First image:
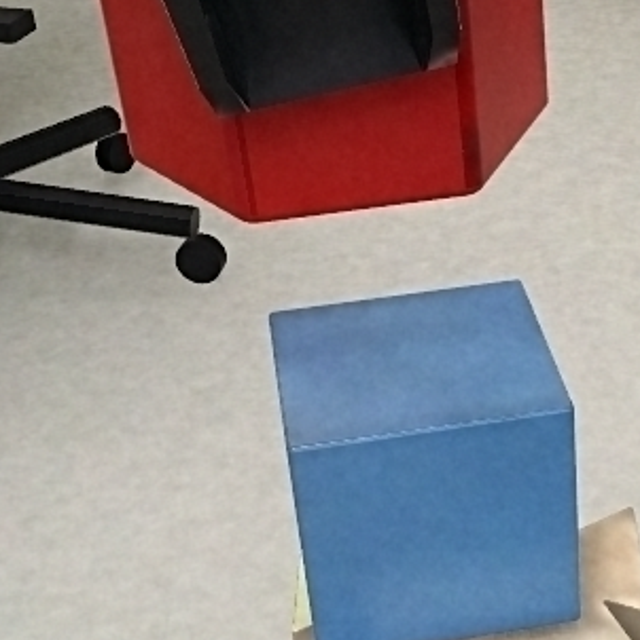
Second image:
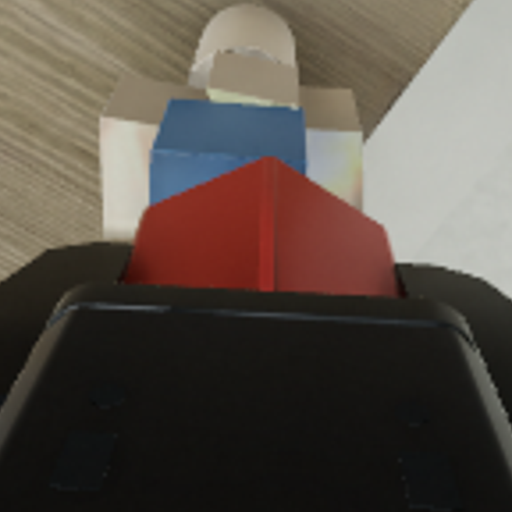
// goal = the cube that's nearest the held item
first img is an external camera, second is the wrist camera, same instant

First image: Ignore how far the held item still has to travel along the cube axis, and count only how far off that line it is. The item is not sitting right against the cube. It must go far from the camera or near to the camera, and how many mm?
Near to the camera, by 6.8 mm.

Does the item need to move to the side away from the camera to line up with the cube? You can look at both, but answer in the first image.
No

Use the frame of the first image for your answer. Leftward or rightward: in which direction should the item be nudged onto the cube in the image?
Rightward

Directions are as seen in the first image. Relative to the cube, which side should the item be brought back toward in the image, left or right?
Right
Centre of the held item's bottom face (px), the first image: [345, 133]
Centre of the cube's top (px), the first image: [413, 356]
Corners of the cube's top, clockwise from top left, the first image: [265, 310], [522, 275], [578, 407], [284, 450]
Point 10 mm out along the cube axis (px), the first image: [405, 277]
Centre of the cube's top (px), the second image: [224, 227]
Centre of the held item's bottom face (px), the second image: [259, 278]
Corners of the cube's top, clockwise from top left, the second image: [148, 149], [309, 161], [294, 300], [145, 289]
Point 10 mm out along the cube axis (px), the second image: [221, 253]
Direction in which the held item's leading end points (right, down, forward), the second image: [0.01, -0.39, 0.92]
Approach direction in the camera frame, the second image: [0.01, -0.40, 0.92]
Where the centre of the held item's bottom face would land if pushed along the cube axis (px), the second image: [262, 210]
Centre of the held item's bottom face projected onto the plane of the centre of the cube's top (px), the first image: [367, 330]

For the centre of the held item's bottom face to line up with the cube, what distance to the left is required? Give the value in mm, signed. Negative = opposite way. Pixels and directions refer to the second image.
7.1

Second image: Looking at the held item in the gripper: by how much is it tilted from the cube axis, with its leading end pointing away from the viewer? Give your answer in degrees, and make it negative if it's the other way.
1
